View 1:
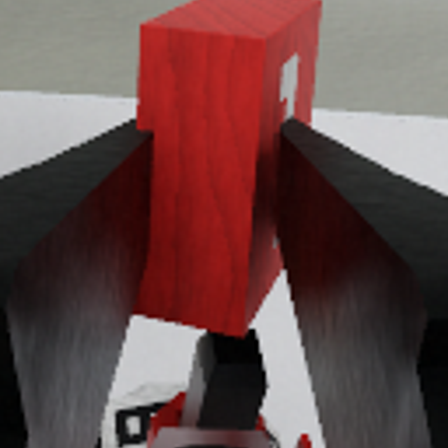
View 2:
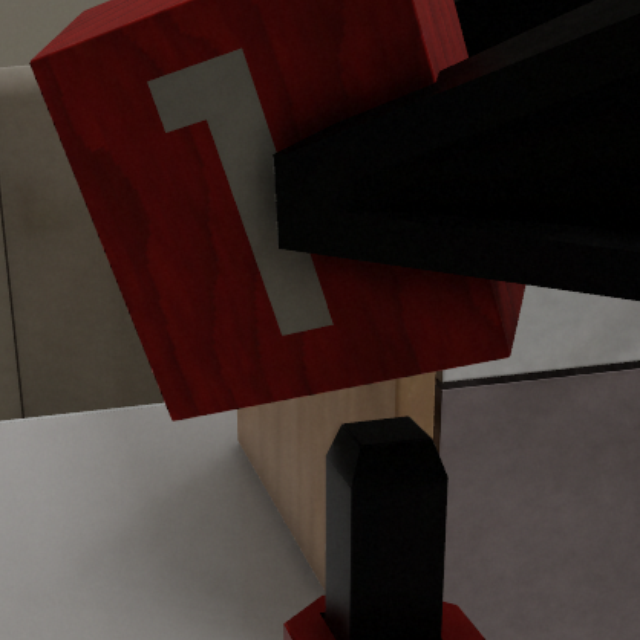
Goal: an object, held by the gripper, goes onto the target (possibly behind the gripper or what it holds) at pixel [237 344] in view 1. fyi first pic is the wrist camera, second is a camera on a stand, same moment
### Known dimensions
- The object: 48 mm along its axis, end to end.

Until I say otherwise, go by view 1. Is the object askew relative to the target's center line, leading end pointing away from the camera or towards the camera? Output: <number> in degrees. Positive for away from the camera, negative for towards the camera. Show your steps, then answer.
If it were straight, the object would be seen about 47° from end-on
It's seen about 63° from end-on
Its top leans 63 - 47 = 16° away from the camera, so its leading end points towards the camera
=> -16
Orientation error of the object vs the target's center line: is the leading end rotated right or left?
right
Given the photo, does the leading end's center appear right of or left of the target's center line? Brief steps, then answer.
Leading end at [223, 275], target at [237, 344]
Gap along the axis ≈ 11.9 mm
Pushed straight on, it lands at [213, 319]
Its miss has a component of 28.6 px left
Scale that way ≈ 5.39 px/mm
Offset = 28.6 / 5.39 = 5.3 mm
=> left
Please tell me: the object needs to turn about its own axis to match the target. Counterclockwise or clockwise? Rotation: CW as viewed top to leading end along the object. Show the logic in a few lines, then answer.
Across its leading end, its midline runs from [173, 265] to [274, 285]
Matched to the target, that would run from [170, 274] to [275, 275]
So it's rolled about 23° clockwise
=> counterclockwise
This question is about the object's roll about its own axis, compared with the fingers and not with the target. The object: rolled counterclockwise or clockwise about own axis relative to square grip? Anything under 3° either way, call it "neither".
clockwise
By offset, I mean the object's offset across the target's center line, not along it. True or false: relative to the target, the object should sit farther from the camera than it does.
False
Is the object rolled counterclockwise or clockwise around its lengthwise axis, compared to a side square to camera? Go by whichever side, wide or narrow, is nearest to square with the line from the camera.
clockwise
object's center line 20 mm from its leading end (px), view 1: [230, 170]
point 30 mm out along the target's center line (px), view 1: [267, 223]
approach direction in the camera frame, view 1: [-0.17, 0.79, 0.58]
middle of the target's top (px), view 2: [384, 429]
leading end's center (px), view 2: [344, 354]
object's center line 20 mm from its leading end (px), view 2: [295, 206]
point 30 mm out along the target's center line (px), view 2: [389, 194]
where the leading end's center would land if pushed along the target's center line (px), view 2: [343, 444]
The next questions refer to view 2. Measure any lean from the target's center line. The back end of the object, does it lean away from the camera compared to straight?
No
